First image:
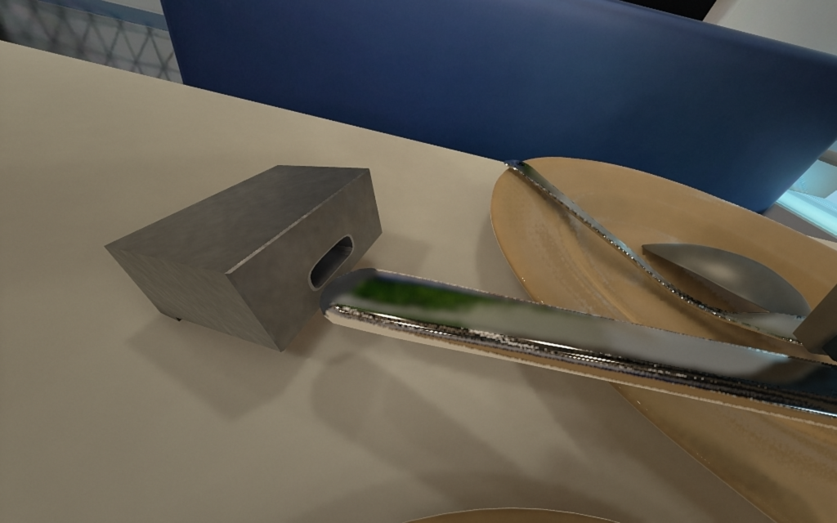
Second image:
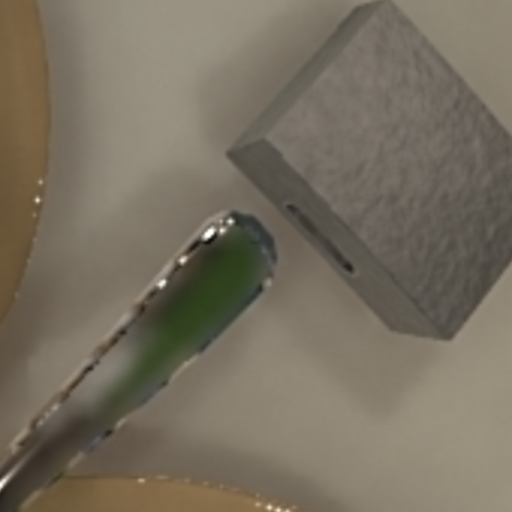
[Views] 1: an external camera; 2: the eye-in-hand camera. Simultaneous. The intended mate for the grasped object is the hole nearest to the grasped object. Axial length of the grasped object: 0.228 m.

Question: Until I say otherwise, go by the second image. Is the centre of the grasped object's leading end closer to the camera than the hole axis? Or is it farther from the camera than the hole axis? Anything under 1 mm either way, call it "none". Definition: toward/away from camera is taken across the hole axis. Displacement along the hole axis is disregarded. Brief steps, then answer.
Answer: The second image: leading end at (262, 227), hole at (321, 239)
The first image: leading end at (331, 287), hole at (333, 259)
Let g be the gap along the axis, d the offset away from the second image's camera, and s the offset to the right in the second image
s ≈ -11.1 mm
In the second image it looks 6.4 mm out along the axis: 0.96 g + 0.28 d + 0.01 s = 6.4
In the first image it looks 7.0 mm across the axis (down is positive): 0.53 d - 0.85 s = 7.0
Solving: g = 8.1 mm, d = -4.6 mm
=> closer

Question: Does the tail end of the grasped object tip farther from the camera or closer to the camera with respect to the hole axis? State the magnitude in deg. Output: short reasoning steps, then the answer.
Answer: If it were straight, the grasped object would be seen about 76° from end-on
It's seen about 75° from end-on
Its tail end leans 76 - 75 = 1° closer to the camera, so its leading end points farther from the camera
=> closer, 1 degree

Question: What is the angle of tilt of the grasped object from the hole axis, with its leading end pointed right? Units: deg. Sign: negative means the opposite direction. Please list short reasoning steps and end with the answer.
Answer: Leading end at (262, 227)
50 mm back along its center line: (92, 404)
If it were straight, that would be at (94, 406)
The difference has a component of 2.4 px left
At about 4.97 px/mm, that's 2.4 / 4.97 = 0.5 mm
Its tail end leans asin(0.5 / 50) = 1° that way, so its leading end points right
=> 1
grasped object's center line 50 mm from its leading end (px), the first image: (545, 334)
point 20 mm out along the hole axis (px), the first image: (393, 270)
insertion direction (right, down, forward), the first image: [-0.94, -0.14, 0.32]
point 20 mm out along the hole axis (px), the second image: (260, 308)
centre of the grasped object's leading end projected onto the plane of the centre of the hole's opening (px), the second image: (287, 199)
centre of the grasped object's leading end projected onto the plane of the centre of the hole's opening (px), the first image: (306, 282)

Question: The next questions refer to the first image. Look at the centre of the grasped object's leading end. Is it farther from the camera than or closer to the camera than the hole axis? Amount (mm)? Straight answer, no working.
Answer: closer, 9.3 mm

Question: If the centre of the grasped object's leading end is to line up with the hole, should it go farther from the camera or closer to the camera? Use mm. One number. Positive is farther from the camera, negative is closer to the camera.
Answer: 9.3

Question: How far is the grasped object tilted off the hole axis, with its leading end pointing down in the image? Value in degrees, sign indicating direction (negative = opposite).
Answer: 0

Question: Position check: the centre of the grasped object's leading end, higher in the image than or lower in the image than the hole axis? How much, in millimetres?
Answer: lower, 7.6 mm
